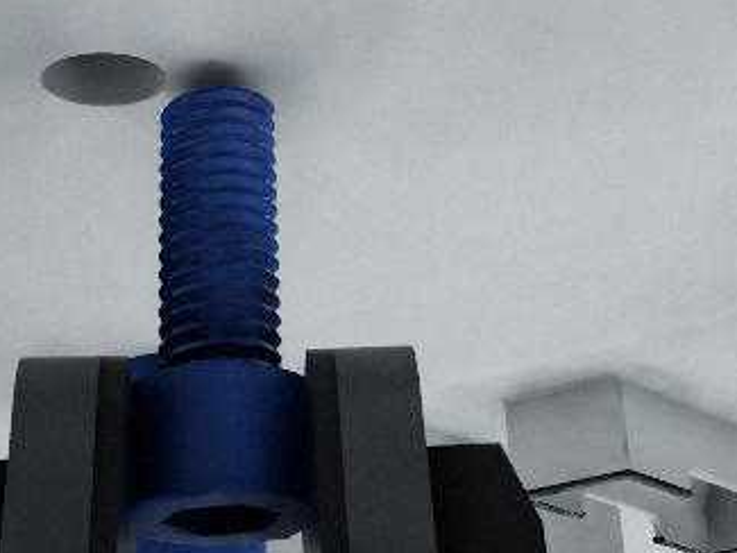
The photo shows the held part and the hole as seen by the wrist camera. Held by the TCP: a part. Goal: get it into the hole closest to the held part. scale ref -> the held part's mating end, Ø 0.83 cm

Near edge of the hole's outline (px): (102, 54)
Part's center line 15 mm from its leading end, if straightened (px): (218, 314)
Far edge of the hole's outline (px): (105, 107)
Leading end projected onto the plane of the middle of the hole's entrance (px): (217, 79)
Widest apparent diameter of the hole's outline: 124 px
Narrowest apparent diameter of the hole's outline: 52 px
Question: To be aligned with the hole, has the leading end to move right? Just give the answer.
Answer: No
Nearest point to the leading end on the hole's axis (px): (103, 111)
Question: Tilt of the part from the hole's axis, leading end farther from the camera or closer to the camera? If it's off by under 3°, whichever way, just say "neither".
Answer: neither
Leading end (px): (217, 108)
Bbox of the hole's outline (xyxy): [41, 54, 165, 107]
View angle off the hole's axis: 65°
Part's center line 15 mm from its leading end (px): (216, 311)
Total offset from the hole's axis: 8.3 mm
